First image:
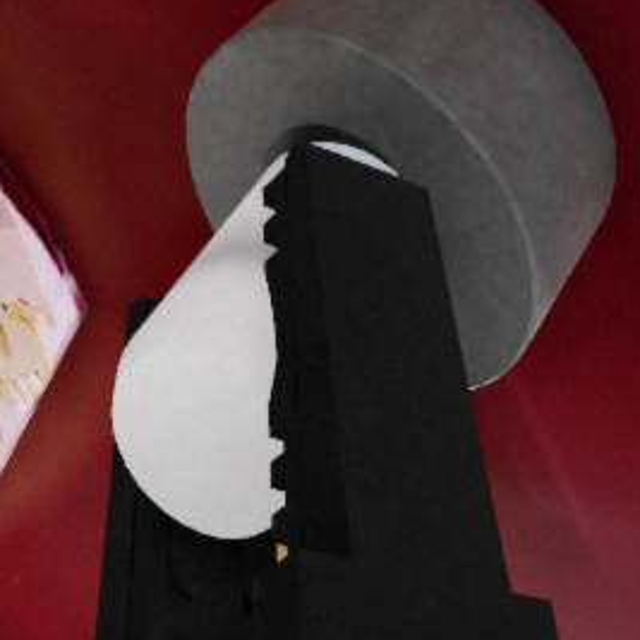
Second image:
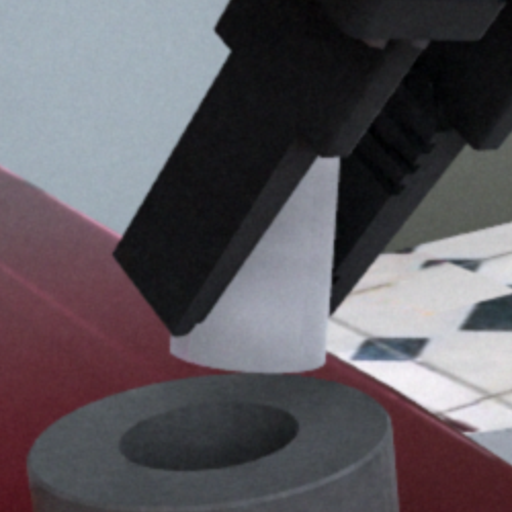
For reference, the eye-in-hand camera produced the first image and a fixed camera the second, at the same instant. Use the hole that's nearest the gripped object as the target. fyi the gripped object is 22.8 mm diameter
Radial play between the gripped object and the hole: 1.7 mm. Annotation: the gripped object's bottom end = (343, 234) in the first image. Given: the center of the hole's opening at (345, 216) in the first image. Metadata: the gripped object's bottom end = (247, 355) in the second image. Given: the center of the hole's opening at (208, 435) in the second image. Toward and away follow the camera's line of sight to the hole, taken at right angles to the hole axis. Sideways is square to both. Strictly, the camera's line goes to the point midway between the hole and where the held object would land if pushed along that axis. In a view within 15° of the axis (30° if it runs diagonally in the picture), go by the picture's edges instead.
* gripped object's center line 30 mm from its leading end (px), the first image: (211, 427)
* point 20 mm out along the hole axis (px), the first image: (247, 332)
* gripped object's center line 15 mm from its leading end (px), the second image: (256, 252)
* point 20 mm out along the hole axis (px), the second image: (194, 301)
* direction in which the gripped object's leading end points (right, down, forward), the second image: [-0.09, 0.98, 0.17]
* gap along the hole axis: 9.0 mm
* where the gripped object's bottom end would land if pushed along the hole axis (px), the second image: (253, 414)
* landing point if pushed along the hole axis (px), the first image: (384, 185)
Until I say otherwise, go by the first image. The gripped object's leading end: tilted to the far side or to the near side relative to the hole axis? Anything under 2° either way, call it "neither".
far side
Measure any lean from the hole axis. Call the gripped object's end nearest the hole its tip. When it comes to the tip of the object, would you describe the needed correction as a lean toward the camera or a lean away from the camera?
Toward
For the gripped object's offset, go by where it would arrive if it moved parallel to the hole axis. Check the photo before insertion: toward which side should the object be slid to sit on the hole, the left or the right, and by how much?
The left, 1.1 mm
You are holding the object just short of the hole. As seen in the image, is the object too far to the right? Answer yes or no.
Yes
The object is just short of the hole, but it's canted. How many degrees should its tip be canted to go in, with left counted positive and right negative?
-4°
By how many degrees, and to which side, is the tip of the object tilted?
4° to the left
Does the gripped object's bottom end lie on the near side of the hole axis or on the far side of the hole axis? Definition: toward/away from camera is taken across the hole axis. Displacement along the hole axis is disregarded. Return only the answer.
near side
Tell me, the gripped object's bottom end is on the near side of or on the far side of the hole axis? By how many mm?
near side, 9.3 mm
